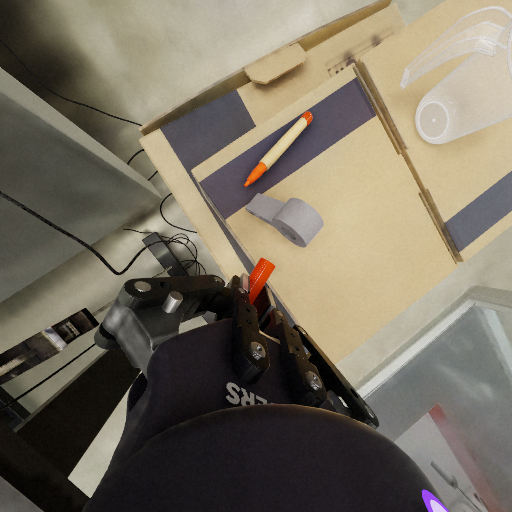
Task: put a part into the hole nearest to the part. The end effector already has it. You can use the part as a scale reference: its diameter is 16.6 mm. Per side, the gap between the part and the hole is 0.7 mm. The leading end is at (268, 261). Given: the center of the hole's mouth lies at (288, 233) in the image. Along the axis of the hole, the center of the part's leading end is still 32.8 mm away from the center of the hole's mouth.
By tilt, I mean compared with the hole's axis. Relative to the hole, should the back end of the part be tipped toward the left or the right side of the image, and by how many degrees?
Toward the left side, 9 degrees
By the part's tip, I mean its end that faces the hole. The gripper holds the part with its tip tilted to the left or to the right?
The tip is tilted to the left.
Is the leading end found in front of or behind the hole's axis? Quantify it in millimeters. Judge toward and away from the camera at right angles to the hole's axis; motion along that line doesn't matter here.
Can't tell exactly from this view: somewhere between 2 mm in front and 14 mm behind. A closer look or another angle would help.
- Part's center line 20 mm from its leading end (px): (257, 279)
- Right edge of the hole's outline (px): (295, 239)
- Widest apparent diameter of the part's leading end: 18 px
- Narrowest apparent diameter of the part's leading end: 2 px
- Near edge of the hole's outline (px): (289, 231)
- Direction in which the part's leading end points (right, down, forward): [0.53, -0.84, 0.09]
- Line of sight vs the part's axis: 84°
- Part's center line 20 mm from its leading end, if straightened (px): (254, 277)
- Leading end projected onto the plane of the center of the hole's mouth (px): (290, 235)
